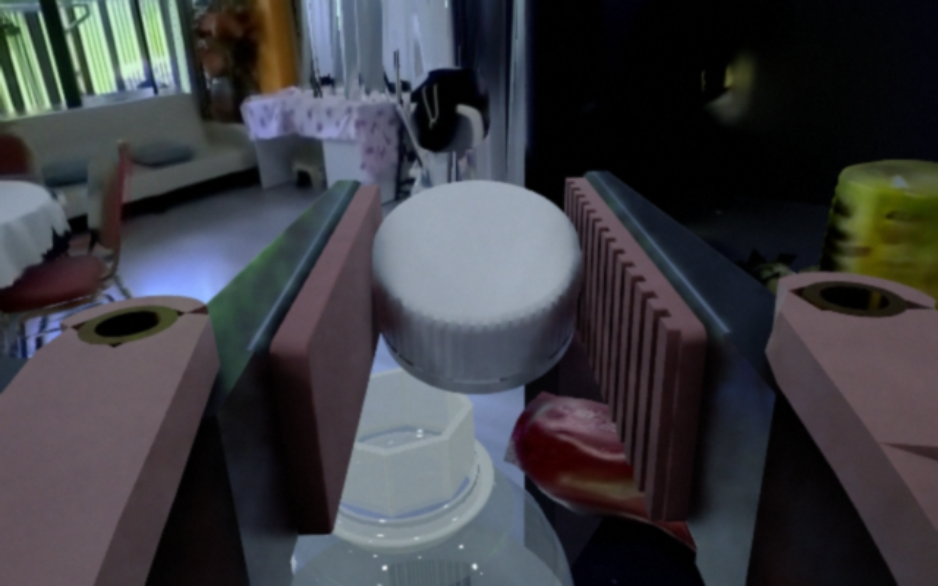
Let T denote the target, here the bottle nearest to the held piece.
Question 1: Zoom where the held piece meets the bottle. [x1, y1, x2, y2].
[170, 46, 710, 586]
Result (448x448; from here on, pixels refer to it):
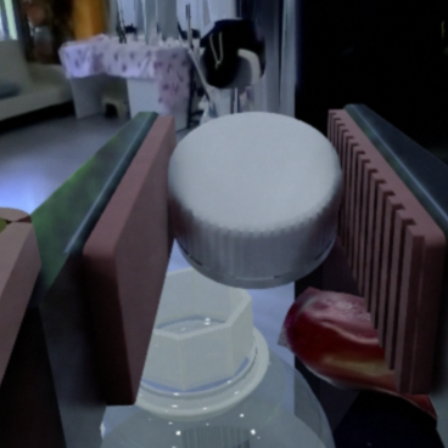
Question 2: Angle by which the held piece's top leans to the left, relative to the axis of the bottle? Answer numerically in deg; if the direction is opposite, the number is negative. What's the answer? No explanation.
1.1
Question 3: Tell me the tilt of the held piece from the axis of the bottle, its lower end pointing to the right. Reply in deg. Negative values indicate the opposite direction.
1.1
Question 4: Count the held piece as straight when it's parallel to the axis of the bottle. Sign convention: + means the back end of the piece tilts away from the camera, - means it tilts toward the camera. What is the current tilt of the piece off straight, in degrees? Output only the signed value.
-23.3
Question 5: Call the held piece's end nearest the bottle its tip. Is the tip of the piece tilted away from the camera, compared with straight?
Yes
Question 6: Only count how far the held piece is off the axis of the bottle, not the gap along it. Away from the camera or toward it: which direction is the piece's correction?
Toward the camera.
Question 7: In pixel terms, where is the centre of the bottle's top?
[187, 299]
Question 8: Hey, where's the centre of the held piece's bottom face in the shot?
[255, 221]
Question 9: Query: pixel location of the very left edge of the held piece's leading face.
[173, 227]
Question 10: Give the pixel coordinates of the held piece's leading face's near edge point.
[263, 289]
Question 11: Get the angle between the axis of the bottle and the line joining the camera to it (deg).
56.8°
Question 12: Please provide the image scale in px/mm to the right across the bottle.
5.2
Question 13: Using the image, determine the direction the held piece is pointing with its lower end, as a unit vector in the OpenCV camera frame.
[0.02, 0.67, 0.74]
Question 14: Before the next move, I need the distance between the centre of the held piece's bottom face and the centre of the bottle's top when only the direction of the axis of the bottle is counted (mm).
14.9 mm
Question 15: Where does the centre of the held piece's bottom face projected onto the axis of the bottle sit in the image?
[180, 230]
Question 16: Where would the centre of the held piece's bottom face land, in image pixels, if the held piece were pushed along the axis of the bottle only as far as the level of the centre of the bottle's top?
[257, 289]
